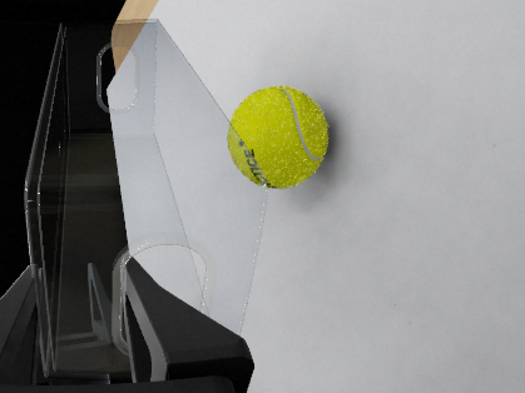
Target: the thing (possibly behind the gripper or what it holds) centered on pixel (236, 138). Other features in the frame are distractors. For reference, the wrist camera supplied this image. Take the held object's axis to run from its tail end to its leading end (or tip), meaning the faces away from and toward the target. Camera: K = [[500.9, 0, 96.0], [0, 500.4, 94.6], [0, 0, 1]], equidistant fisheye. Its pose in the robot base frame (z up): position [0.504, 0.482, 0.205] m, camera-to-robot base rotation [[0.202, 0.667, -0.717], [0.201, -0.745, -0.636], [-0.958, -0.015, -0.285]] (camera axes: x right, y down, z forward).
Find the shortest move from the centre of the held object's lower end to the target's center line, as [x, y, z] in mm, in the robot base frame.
[-9.8, -5.2, 0.0]

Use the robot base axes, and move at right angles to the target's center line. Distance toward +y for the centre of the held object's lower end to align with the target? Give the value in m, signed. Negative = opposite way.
-0.0052

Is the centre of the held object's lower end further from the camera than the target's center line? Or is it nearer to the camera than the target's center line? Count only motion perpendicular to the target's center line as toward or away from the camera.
nearer

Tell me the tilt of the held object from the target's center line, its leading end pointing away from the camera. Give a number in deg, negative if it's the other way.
-16

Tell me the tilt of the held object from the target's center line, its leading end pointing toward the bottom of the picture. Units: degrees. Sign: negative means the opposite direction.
0

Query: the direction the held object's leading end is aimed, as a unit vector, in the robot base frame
[0.18, 0.20, -0.96]

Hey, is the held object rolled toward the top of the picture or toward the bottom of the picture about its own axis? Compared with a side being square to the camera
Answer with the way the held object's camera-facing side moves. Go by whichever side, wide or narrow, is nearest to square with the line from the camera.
down
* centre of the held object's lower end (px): (185, 145)
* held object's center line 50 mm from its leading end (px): (95, 148)
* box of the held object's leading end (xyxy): [153, 16, 271, 386]
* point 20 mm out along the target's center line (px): (208, 139)
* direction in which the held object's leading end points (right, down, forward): [1.00, -0.02, 0.02]
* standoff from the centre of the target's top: 0.0411 m
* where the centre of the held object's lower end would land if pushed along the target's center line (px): (246, 144)
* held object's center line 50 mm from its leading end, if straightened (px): (99, 147)
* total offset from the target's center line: 0.0111 m
